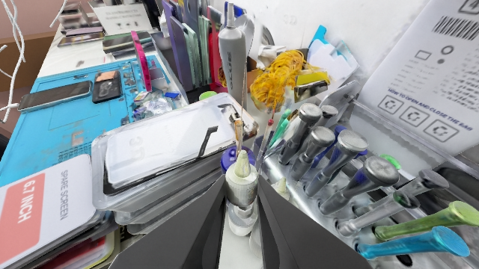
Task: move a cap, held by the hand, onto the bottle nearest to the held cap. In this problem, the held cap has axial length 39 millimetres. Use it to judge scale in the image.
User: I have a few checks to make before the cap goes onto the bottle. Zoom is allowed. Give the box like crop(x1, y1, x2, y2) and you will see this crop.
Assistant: crop(180, 149, 300, 269)
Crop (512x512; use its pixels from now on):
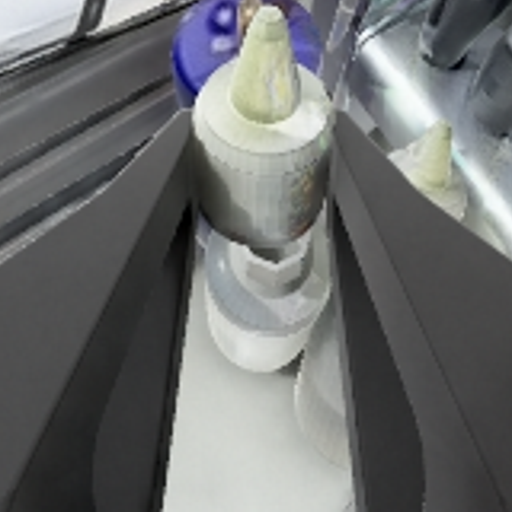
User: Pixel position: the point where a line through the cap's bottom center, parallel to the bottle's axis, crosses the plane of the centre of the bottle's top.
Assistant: (257, 262)
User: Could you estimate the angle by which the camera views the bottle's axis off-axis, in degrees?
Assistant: 15 degrees
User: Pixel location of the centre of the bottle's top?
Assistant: (273, 230)
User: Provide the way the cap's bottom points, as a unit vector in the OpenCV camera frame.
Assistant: [-0.01, 0.85, 0.53]
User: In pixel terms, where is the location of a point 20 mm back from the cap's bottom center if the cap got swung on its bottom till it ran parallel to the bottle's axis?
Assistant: (260, 143)
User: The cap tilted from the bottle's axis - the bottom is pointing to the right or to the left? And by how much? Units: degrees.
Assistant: Left, 1 degree
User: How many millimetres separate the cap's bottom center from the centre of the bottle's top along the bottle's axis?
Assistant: Can't tell exactly from this far: probably 39 to 57 mm. A closer look would settle it.
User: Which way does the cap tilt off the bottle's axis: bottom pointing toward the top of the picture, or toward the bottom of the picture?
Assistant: Down
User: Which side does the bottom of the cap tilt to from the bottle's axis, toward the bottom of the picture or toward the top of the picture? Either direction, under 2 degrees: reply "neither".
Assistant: Down
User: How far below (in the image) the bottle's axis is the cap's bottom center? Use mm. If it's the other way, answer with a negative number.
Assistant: 7
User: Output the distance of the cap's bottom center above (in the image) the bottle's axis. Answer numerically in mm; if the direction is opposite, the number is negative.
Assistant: -7
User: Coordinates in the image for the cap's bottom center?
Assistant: (259, 188)
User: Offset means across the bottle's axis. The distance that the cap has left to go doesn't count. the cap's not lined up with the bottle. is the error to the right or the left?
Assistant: to the left
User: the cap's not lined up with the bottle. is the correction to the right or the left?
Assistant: to the right
